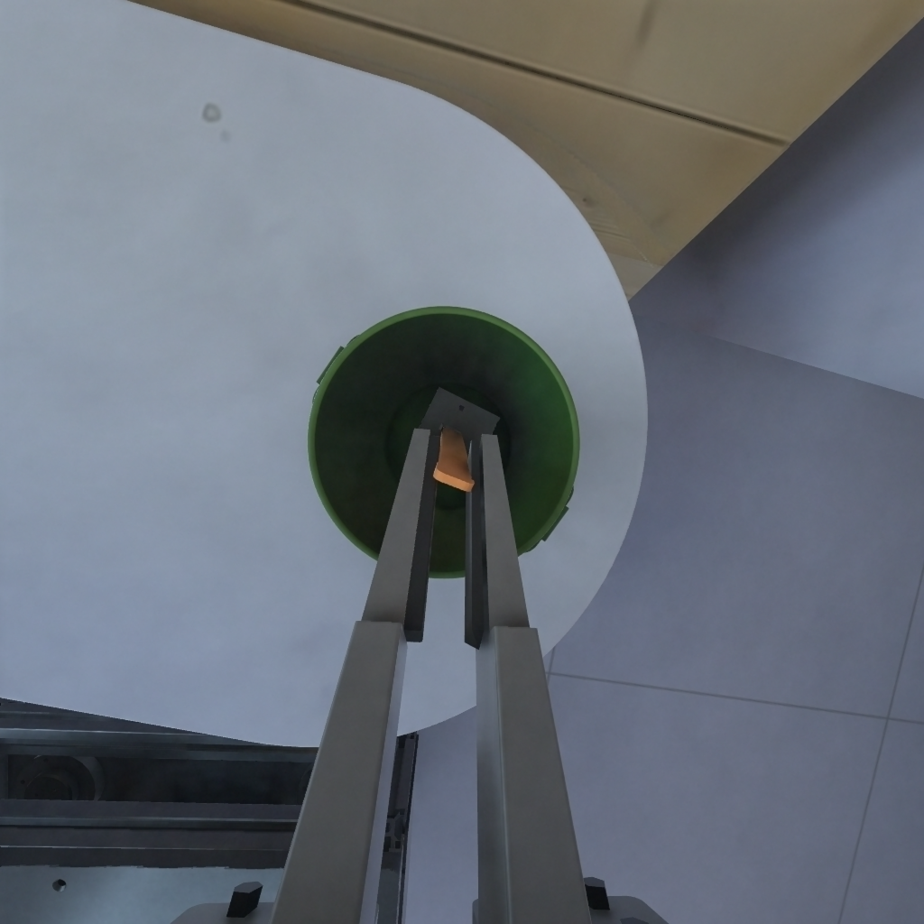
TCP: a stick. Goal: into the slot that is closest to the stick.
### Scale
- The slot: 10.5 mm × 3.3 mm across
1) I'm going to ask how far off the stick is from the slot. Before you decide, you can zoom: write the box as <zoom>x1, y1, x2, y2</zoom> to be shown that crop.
<zoom>410, 390, 510, 490</zoom>
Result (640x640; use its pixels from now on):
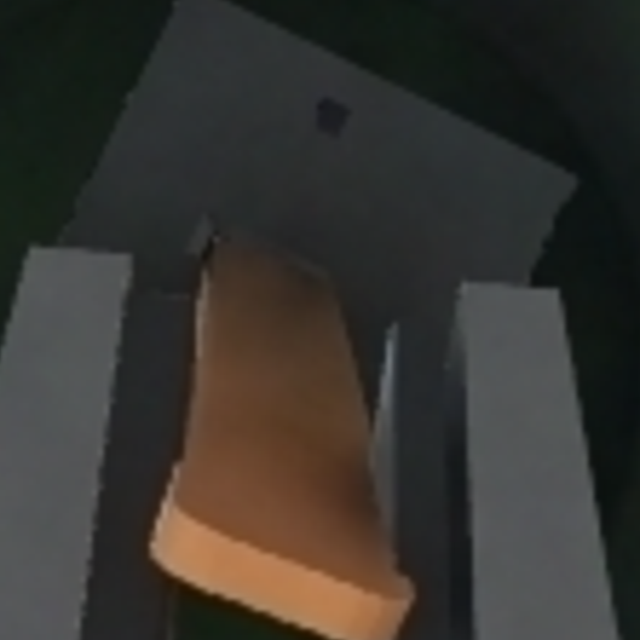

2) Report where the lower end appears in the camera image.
(270, 271)

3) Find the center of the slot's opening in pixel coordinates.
(258, 261)

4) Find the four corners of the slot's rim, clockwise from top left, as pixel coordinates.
(205, 210), (331, 273), (312, 313), (185, 250)

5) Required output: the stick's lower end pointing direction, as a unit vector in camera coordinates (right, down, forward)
[-0.04, -0.25, 0.97]

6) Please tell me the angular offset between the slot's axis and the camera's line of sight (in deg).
3

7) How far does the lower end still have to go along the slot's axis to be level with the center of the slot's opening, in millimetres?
Can't tell exactly from nearly end-on: roughly 0 to 10 mm. A look from the side would help.

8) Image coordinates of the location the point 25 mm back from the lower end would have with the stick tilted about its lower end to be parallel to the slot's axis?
(272, 248)

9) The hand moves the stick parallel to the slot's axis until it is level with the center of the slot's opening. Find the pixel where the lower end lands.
(270, 273)

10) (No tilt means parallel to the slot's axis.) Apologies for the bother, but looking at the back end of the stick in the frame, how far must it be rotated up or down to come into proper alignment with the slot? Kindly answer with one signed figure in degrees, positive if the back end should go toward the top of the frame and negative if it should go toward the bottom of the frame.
+12°

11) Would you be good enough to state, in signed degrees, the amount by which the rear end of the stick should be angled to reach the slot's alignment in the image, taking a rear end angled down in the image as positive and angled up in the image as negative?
-12°

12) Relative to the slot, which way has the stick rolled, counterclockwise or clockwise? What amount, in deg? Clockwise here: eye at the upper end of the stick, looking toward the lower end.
4 degrees counterclockwise

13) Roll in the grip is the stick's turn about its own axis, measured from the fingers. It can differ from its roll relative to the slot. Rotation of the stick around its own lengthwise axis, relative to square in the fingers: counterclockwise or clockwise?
Clockwise

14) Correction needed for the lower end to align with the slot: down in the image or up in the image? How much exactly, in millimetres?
0.8 mm up

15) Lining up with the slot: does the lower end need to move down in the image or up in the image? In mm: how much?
0.8 mm up
